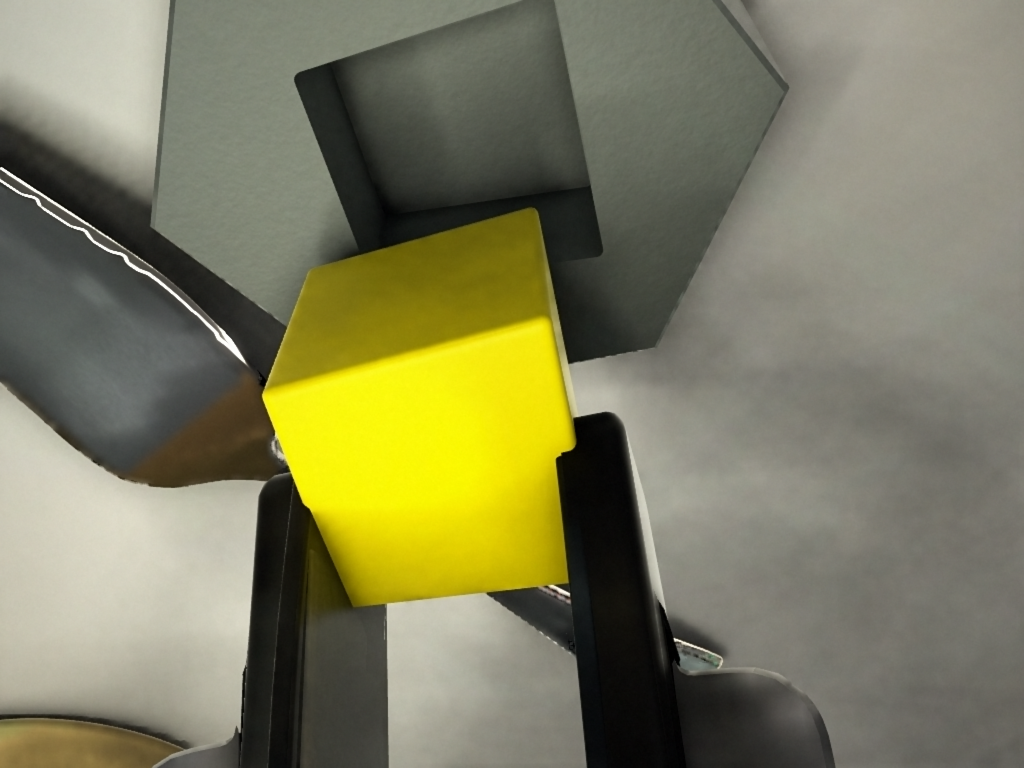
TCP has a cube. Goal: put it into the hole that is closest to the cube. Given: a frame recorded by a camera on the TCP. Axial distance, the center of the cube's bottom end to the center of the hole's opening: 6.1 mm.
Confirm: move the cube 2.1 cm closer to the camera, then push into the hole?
No. Swing the cube's rear end 10° farther from the camera, pivoting on its leading end. Then make that move, and guide it straight in.
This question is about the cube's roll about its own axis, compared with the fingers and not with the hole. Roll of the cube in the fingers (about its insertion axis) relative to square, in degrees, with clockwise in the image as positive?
3°
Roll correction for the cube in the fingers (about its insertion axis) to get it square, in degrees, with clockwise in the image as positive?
-3°
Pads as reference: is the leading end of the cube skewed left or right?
left
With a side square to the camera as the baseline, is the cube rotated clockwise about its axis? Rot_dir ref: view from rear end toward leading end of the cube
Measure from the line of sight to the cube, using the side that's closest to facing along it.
no
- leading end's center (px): (449, 345)
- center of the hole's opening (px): (456, 162)
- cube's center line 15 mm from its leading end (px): (444, 410)
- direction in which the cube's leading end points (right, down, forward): [-0.02, -0.50, 0.86]
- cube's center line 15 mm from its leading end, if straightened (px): (445, 429)
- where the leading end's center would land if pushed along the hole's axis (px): (450, 316)
